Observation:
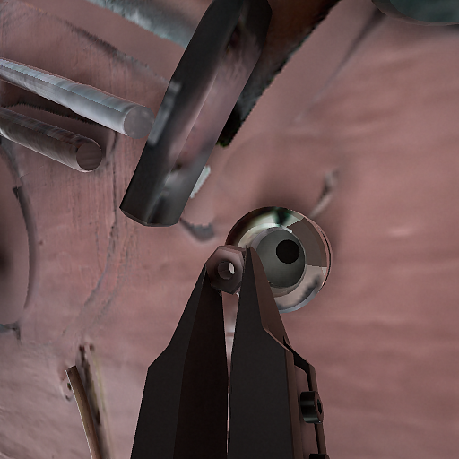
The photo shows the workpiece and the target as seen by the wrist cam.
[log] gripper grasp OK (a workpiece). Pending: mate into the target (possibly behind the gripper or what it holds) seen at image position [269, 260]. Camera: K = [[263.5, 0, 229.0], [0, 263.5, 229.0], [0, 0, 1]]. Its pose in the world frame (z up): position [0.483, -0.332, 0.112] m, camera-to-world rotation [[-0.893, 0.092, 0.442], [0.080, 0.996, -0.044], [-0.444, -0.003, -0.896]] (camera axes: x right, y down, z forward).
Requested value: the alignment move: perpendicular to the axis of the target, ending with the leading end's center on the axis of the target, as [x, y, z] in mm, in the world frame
[-9.9, -1.4, 0.0]
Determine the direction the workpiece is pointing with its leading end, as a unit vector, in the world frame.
[0.00, 0.01, -1.00]
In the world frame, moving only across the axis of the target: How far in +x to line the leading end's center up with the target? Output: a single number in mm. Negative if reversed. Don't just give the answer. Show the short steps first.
Move down in the image ≈ 1.1 mm, along [-0.24, 0.97, 0.00]
Move away from the camera ≈ -9.9 mm, along [0.97, 0.24, 0.00]
x: 1.1 × -0.24 + -9.9 × 0.97 = -9.9 mm
So: -9.9
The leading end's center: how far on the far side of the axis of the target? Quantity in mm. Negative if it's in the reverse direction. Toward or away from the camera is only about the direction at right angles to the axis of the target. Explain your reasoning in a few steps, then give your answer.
Leading end at [237, 266], target at [269, 260]
Gap along the axis ≈ 5.4 mm
Pushed straight in, it lands at [243, 264]
Its miss has a component of 25.7 px away from the camera
Scale that way ≈ 2.6 px/mm
Offset = 25.7 / 2.6 = 9.9 mm
So: 9.9
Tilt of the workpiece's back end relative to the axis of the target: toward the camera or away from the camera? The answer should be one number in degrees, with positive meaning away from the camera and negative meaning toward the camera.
0
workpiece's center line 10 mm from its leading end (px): [224, 270]
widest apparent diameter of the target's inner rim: 73 px
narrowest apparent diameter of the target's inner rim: 68 px
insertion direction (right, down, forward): [0.44, 0.00, 0.90]
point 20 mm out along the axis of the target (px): [247, 267]
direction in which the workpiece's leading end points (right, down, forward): [0.44, 0.02, 0.90]
